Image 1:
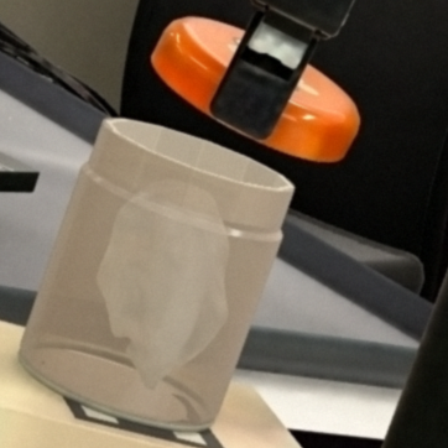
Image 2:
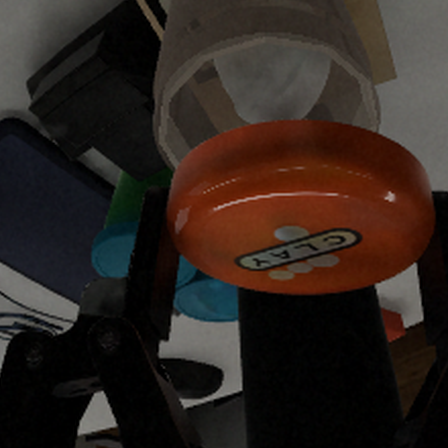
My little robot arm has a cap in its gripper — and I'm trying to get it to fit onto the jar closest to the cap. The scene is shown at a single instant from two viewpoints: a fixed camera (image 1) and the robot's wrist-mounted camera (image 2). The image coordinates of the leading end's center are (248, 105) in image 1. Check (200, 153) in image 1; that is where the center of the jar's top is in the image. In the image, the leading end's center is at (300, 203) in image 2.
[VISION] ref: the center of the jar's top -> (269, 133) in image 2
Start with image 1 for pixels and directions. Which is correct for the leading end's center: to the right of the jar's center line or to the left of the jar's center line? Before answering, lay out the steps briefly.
Leading end at (248, 105), jar at (200, 153)
Gap along the axis ≈ 19.3 mm
Pushed straight on, it lands at (228, 160)
Its miss has a component of 29.0 px to the right
Scale that way ≈ 3.03 px/mm
Offset = 29.0 / 3.03 = 9.6 mm
Final answer: right
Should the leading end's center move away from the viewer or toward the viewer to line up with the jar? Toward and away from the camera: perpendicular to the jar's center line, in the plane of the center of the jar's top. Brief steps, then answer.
Image 1: leading end at (248, 105), jar at (200, 153)
Image 2: leading end at (300, 203), jar at (269, 133)
Let g be the gap along the axis, d the offset away from image 1's camera, and s the offset to the right in image 1
s ≈ 9.6 mm
In image 1 it looks 20.1 mm out along the axis: 0.99 g + 0.15 d = 20.1
In image 2 it looks 6.6 mm across the axis (right is positive): 1.0 d - 0.04 s = 6.6
Solving: g = 19.2 mm, d = 7.0 mm
Final answer: toward
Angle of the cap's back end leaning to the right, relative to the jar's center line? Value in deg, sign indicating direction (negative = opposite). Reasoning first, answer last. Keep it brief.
Leading end at (248, 105)
10 mm back along its center line: (261, 79)
If it were straight, that would be at (258, 77)
The difference has a component of 4.2 px to the right
At about 3.03 px/mm, that's 4.2 / 3.03 = 1.4 mm
Its back end leans asin(1.4 / 10) = 8° that way, so its leading end points to the left
Final answer: 8
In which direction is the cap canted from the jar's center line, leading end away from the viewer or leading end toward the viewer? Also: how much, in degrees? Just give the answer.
7 degrees away
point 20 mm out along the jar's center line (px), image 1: (220, 96)
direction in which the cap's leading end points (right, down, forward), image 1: [-0.45, 0.85, 0.26]
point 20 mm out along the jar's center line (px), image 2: (275, 184)
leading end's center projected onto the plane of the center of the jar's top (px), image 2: (293, 154)
